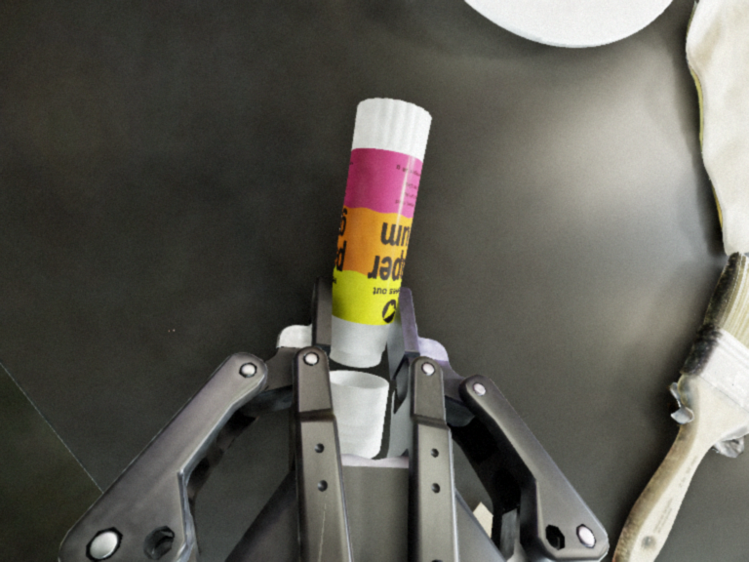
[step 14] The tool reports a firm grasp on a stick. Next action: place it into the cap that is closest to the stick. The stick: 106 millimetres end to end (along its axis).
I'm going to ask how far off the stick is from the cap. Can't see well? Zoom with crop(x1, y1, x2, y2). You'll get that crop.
crop(220, 140, 530, 450)
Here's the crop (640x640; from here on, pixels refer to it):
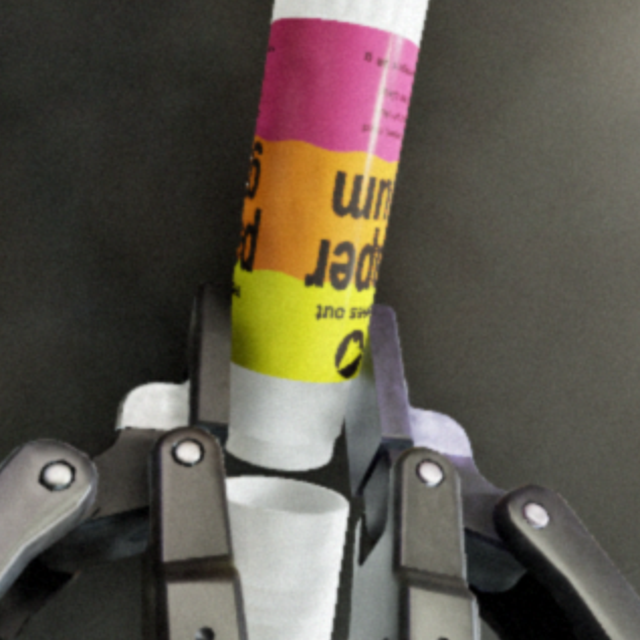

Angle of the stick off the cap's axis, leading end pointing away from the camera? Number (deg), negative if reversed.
11

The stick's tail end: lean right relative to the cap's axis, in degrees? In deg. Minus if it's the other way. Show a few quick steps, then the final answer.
Leading end at [276, 448]
50 mm back along its center line: [313, 226]
If it were straight, that would be at [308, 226]
The difference has a component of 5.5 px right
At about 4.6 px/mm, that's 5.5 / 4.6 = 1.2 mm
Its tail end leans asin(1.2 / 50) = 1° that way, so its leading end points left
Answer: 1
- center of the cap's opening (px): [281, 494]
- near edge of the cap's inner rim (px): [279, 511]
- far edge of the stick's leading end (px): [280, 428]
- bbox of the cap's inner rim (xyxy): [218, 477, 343, 513]
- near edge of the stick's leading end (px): [272, 470]
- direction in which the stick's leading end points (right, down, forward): [-0.17, 0.97, 0.16]
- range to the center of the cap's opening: 16.3 cm
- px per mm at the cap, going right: 4.5
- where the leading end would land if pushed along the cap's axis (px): [270, 492]
